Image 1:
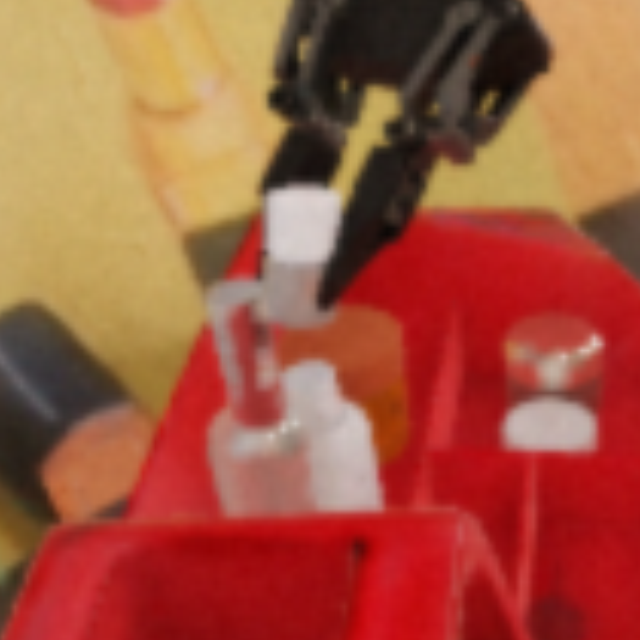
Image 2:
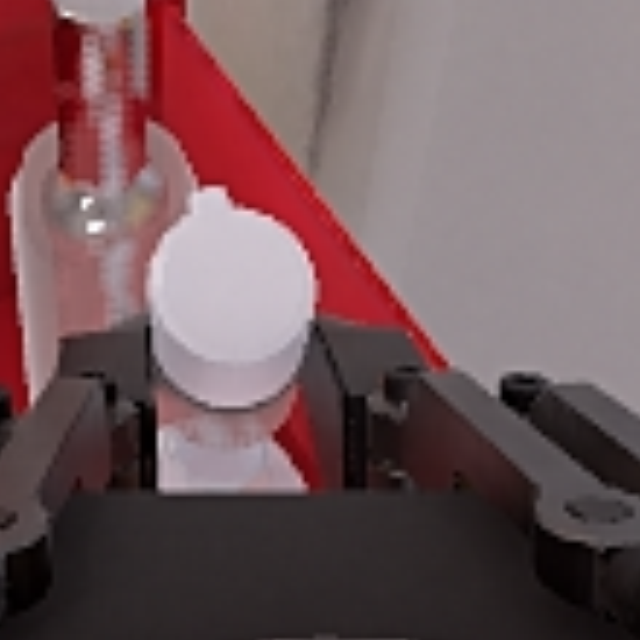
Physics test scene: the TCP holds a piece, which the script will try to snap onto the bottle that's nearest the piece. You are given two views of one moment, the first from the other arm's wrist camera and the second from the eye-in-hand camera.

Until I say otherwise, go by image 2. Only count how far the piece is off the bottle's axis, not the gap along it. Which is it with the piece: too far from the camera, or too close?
Too close to the camera, 2.3 mm.
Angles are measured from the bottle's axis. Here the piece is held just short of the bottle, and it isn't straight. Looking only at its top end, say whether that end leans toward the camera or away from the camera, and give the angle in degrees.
Toward the camera, 15°
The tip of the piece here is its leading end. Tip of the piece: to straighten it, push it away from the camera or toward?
Toward
